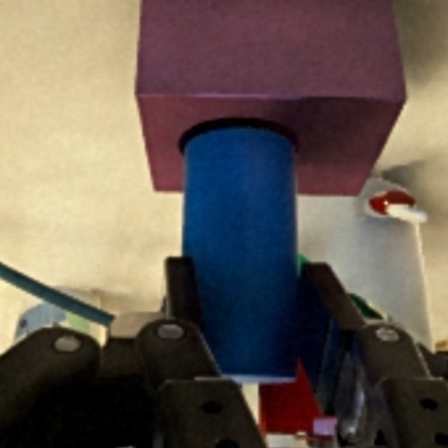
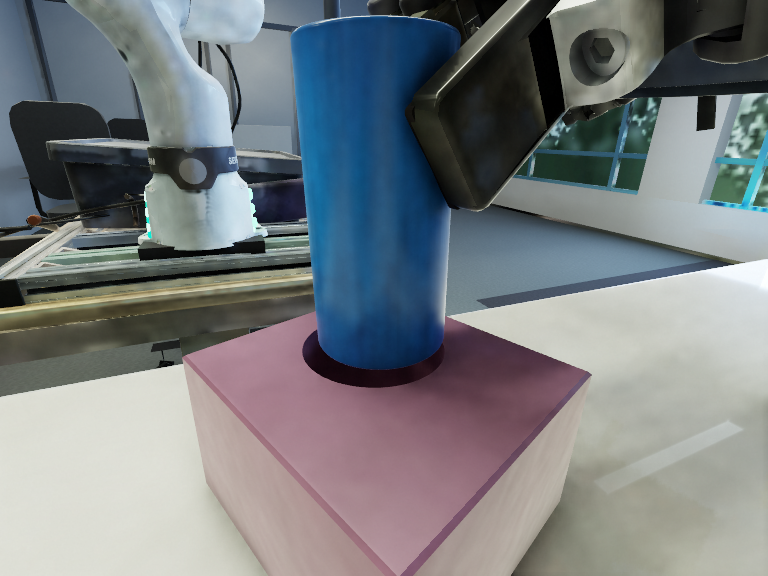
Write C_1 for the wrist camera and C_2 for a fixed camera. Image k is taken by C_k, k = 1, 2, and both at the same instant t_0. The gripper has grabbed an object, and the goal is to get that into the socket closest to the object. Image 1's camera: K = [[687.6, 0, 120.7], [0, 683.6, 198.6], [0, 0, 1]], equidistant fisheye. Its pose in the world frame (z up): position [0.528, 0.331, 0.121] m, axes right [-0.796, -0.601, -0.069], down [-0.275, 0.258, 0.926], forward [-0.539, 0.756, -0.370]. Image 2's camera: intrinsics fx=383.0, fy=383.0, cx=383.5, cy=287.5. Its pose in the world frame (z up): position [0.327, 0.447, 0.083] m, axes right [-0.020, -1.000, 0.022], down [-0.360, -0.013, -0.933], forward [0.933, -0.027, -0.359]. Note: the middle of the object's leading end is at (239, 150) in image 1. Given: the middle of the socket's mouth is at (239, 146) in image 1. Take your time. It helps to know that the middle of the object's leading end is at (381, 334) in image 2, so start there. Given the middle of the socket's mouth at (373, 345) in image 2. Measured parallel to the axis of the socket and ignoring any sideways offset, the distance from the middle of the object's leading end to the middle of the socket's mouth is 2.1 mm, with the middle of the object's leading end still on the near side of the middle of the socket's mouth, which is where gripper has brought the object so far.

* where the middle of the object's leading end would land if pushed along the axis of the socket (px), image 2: (380, 342)
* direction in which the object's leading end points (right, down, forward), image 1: [0.06, -0.94, 0.32]
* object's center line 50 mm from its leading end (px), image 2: (376, 102)
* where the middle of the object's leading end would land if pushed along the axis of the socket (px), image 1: (239, 142)
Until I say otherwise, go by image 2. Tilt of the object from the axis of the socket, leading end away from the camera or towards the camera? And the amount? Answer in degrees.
away, 2°
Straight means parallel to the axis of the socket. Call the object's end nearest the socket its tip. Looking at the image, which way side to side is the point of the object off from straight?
Right
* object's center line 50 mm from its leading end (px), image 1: (238, 337)
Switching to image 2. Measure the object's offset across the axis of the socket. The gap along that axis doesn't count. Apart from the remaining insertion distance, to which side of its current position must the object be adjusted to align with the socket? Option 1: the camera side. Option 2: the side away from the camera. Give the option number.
1
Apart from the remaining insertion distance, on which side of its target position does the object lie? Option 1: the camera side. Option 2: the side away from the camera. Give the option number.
2
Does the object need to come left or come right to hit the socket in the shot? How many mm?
Left, 2 mm
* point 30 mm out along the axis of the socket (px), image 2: (375, 219)
